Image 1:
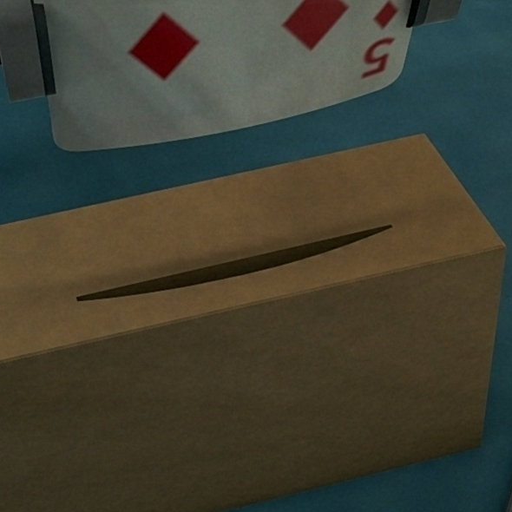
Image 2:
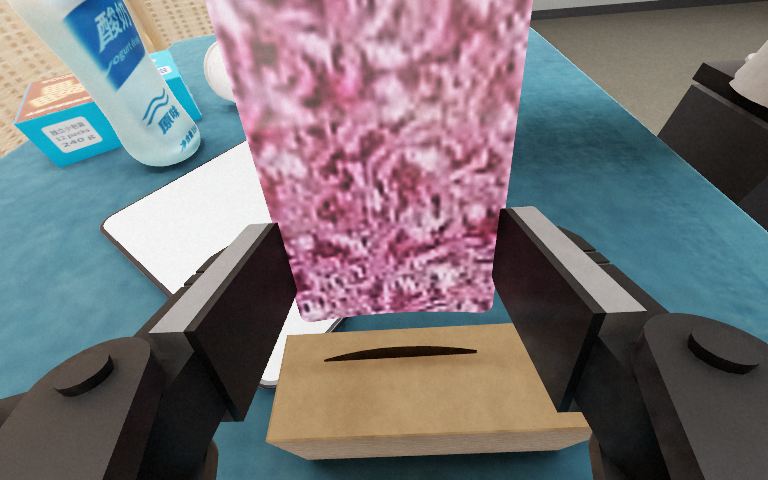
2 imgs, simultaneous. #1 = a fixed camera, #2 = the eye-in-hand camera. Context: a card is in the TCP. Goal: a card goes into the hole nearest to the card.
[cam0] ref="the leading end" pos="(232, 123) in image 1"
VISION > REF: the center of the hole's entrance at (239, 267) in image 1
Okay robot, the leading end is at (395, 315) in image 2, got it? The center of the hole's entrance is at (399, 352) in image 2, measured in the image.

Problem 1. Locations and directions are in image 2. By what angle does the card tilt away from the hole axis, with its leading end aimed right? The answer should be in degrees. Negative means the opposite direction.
0
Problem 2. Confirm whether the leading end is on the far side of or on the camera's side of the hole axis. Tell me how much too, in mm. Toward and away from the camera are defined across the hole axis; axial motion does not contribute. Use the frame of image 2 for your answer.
0.2 mm to the camera's side
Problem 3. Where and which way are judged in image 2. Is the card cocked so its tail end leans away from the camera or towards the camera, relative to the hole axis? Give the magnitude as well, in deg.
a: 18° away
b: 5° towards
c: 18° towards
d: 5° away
a
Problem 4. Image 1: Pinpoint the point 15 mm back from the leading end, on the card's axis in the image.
(236, 57)
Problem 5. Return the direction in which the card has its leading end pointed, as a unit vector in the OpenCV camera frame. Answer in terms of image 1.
[0.01, 0.51, 0.86]
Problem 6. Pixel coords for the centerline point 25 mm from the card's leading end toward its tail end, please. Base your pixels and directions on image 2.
(390, 243)
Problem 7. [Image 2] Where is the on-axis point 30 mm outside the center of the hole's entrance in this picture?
(397, 313)
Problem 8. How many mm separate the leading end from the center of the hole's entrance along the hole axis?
29.5 mm
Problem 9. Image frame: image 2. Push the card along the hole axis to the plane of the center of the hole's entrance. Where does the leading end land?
(398, 352)
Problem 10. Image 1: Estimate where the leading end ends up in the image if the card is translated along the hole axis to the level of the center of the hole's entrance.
(241, 266)
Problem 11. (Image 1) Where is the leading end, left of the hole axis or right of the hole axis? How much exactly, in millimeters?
0.4 mm right
